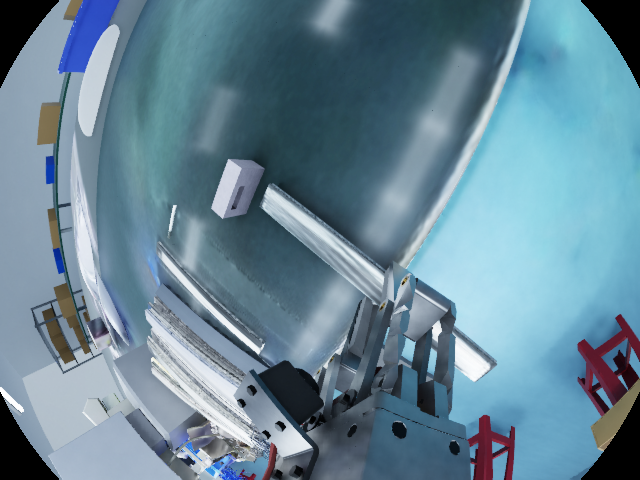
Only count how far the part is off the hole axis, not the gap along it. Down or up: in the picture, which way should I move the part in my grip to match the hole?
down
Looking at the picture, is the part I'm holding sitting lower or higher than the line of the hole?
higher
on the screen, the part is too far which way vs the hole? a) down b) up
b
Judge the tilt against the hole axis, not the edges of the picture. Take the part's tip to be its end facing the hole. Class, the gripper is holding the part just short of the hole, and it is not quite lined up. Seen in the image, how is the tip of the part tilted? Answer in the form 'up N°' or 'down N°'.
up 2°
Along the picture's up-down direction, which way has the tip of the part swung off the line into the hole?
Upward
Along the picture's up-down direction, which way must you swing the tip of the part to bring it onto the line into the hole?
Downward
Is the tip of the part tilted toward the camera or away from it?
away
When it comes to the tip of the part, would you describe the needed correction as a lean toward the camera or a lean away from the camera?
Toward
